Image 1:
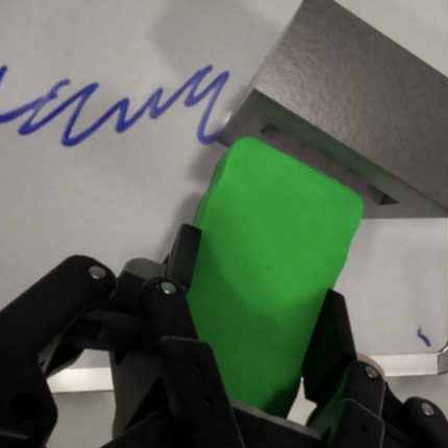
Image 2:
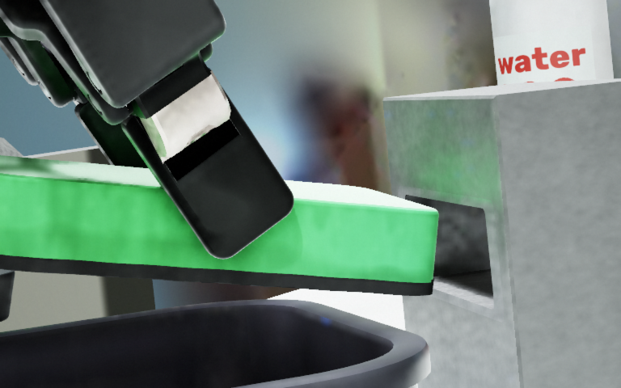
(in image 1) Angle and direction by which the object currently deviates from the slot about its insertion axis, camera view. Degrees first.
3.2° clockwise
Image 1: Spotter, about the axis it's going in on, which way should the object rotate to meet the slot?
Counterclockwise
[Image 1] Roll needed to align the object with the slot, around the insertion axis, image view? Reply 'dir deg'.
ccw 3.2
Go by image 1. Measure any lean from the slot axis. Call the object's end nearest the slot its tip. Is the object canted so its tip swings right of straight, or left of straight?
Left
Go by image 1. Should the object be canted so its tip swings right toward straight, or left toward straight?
Right
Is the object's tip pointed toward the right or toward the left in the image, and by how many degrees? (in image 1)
Toward the left, 6.9°
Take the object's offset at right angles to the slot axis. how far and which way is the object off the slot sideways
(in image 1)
10 mm left
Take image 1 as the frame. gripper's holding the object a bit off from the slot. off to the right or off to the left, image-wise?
to the left
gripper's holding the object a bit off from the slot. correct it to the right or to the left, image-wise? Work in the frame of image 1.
to the right
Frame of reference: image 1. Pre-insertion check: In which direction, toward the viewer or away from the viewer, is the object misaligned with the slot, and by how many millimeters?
Toward the viewer, 4 mm
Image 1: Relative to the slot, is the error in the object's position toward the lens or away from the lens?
Toward the lens
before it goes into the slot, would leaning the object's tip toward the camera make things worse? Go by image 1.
no
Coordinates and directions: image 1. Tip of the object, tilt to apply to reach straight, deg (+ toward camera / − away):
10.5°
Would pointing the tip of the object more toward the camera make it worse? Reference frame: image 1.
No
